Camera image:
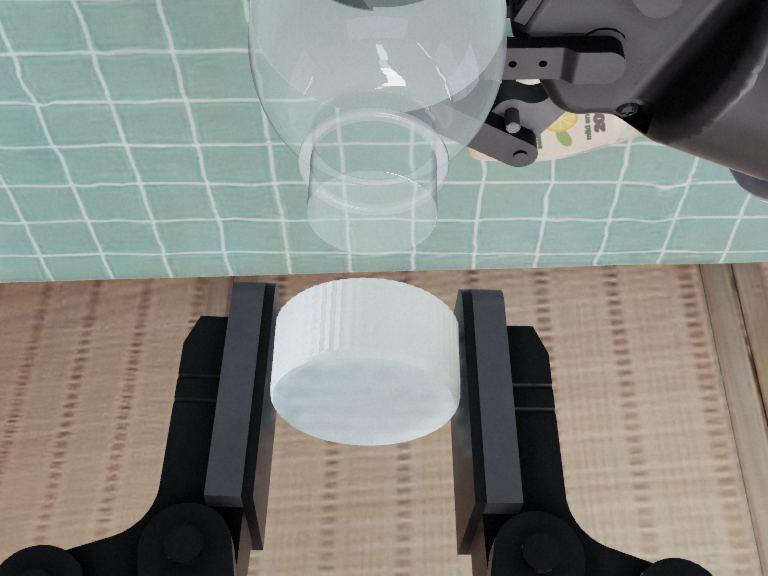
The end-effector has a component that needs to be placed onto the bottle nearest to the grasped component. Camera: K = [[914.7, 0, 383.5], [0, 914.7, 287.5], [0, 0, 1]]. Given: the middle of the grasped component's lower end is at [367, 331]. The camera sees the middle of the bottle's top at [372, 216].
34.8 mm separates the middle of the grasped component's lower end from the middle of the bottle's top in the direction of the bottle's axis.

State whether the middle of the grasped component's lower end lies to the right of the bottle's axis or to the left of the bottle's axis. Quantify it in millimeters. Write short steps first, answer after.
Leading end at [367, 331], bottle at [372, 216]
Gap along the axis ≈ 34.8 mm
Pushed straight on, it lands at [371, 174]
Its miss has a component of 1.8 px left
Scale that way ≈ 5.19 px/mm
Offset = 1.8 / 5.19 = 0.3 mm
Final answer: left, 0.3 mm
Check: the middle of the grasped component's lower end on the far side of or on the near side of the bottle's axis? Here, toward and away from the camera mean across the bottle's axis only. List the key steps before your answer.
Leading end at [367, 331], bottle at [372, 216]
Gap along the axis ≈ 34.8 mm
Pushed straight on, it lands at [371, 174]
Its miss has a component of 41.4 px to the near side
Scale that way ≈ 3.41 px/mm
Offset = 41.4 / 3.41 = 12.1 mm
Final answer: near side
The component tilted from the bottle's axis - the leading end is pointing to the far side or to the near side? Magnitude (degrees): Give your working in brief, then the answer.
Leading end at [367, 331]
10 mm back along its center line: [365, 384]
If it were straight, that would be at [365, 384]
The difference has a component of 0.7 px to the near side
At about 3.07 px/mm, that's 0.7 / 3.07 = 0.2 mm
Its rear end leans asin(0.2 / 10) = 1° that way, so its leading end points to the far side
Final answer: far side, 1 deg
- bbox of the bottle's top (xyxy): [305, 171, 437, 255]
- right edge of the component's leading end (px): [459, 334]
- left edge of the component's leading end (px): [275, 329]
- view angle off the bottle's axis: 50 deg
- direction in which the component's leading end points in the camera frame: [0.02, -0.80, 0.59]
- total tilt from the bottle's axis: 1 deg
